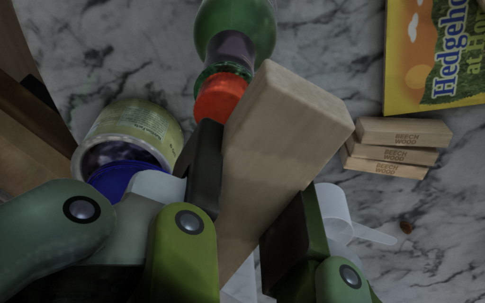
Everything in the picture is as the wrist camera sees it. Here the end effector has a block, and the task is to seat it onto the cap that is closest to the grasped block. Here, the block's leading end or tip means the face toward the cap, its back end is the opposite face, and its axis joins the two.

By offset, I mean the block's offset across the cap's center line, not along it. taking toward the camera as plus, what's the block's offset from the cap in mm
+3.4 mm

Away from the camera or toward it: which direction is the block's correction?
Away from the camera.

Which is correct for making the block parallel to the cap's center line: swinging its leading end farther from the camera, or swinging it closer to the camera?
closer

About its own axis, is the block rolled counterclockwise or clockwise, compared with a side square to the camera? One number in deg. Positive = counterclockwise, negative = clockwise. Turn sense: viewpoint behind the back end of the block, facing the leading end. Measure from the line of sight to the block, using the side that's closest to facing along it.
-28
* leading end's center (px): x=237, y=176
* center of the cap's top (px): x=221, y=116
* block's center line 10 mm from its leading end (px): x=237, y=198
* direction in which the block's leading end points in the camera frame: [0.00, -0.57, 0.82]
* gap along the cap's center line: 39.6 mm
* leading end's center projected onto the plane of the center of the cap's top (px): x=242, y=110
